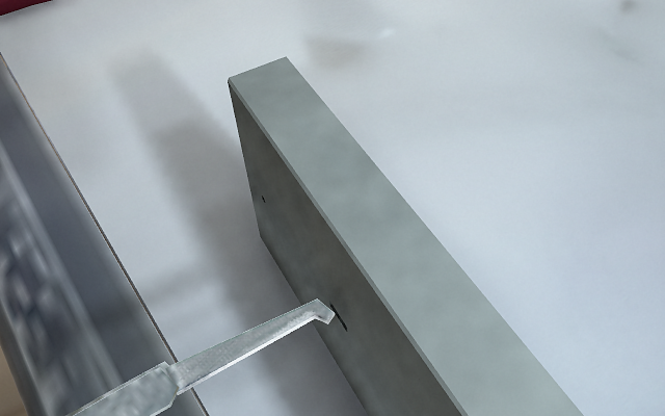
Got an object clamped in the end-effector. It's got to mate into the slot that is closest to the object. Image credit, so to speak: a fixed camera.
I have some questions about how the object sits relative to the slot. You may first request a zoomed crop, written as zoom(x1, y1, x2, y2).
zoom(170, 150, 390, 370)
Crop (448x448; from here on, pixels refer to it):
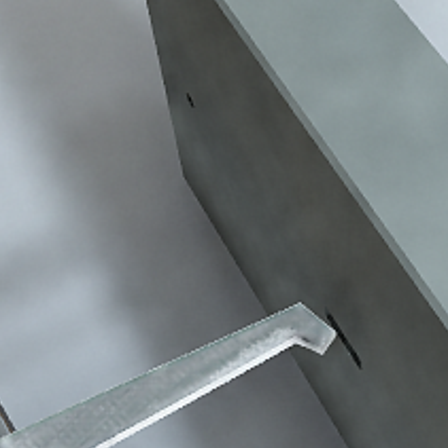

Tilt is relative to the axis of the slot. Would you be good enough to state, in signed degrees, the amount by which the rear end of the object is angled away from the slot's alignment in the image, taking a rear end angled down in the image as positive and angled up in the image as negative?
+2°

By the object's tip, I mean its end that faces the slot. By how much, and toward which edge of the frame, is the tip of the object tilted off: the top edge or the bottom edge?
2° toward the top edge

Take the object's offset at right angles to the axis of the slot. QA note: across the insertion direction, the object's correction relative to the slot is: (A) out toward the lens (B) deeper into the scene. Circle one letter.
B

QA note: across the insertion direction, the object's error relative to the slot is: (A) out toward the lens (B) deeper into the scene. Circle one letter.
A

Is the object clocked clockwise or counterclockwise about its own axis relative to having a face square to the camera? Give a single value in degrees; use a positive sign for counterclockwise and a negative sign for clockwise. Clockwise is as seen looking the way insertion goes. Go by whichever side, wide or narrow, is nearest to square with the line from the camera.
27

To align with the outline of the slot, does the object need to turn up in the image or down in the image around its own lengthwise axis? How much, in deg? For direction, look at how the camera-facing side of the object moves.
0°

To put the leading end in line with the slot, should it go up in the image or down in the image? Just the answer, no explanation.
down

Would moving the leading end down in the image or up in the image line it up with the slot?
down
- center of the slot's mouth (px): (343, 338)
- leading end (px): (325, 318)
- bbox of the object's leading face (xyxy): [311, 295, 339, 341]
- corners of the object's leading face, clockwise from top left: (311, 295), (339, 336), (339, 341), (312, 300)
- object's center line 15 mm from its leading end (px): (201, 386)
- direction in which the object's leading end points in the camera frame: [0.86, -0.43, 0.28]
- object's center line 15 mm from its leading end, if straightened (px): (199, 382)
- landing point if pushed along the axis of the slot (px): (344, 308)
